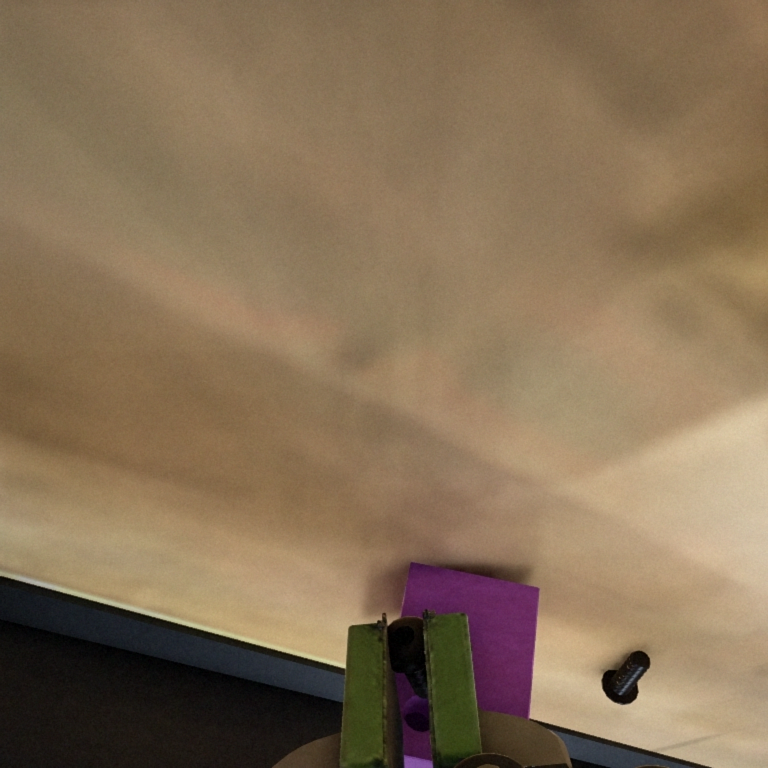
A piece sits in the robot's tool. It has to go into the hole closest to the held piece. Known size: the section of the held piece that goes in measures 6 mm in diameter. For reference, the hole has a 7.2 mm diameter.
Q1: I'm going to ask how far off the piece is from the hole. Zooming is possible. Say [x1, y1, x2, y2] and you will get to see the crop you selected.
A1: [350, 598, 520, 768]
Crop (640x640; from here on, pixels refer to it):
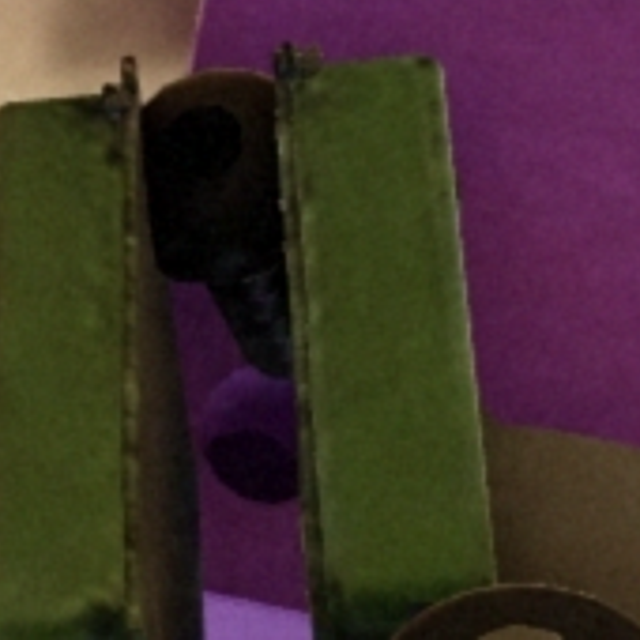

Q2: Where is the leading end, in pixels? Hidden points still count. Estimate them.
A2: [296, 332]

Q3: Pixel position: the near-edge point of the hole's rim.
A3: [246, 499]

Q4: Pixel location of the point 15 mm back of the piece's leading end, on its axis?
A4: [225, 189]

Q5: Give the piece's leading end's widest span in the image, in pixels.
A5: 117 px

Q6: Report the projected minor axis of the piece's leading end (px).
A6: 106 px

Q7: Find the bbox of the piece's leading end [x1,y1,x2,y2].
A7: [240, 277, 353, 389]

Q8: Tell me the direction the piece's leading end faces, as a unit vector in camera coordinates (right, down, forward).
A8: [0.26, 0.69, 0.67]

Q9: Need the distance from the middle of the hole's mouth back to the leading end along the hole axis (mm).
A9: 8.8 mm

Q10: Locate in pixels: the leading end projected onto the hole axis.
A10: [285, 380]

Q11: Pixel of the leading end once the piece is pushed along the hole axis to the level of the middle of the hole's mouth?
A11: [278, 387]

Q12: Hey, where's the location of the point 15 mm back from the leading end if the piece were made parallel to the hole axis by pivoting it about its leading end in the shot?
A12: [330, 228]

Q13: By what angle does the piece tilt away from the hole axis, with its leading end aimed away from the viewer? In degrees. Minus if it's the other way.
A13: -1.4

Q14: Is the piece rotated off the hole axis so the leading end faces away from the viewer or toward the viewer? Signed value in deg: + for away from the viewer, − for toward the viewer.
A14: -1.4

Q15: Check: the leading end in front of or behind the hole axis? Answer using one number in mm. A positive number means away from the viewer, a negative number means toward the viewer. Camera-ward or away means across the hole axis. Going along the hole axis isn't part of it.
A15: 2.5
